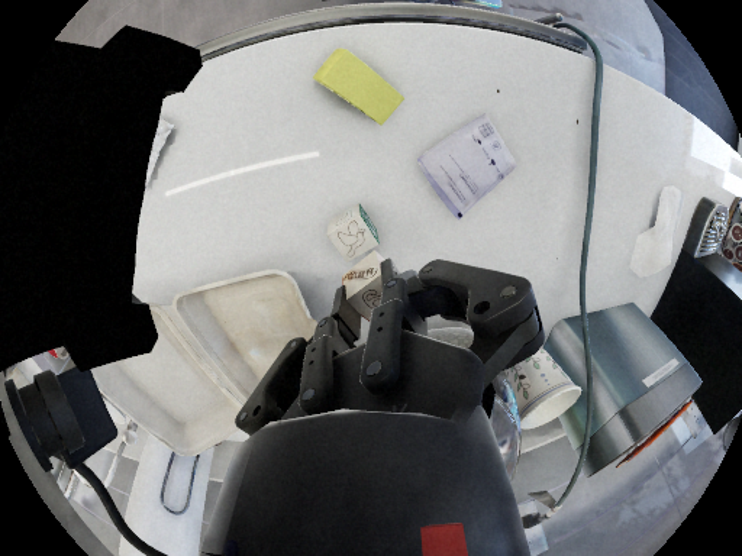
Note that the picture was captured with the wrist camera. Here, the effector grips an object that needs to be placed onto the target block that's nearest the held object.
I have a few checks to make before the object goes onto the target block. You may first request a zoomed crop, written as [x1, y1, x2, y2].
[290, 180, 440, 330]
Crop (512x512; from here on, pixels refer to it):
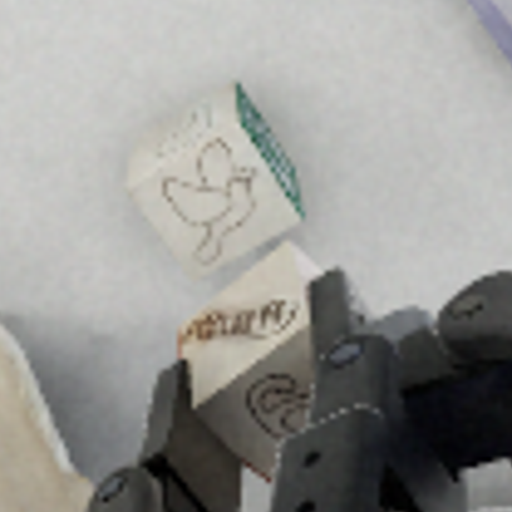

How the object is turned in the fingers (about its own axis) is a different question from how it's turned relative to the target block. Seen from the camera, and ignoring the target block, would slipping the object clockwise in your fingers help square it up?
Yes

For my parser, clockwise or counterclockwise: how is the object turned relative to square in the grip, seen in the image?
counterclockwise

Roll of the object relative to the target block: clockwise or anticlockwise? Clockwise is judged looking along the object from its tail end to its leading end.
Anticlockwise

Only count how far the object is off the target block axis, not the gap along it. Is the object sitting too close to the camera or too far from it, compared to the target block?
Too far

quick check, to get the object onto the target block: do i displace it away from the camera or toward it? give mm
toward the camera, 16 mm
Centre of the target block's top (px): [215, 204]
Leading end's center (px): [275, 324]
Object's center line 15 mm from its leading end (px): [284, 368]
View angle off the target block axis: 25°
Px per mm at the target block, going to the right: 4.4

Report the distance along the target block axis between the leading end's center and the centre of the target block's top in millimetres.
Hard to tell from this far: about 25 to 48 mm. A closer look would help.
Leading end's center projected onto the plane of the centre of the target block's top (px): [265, 259]
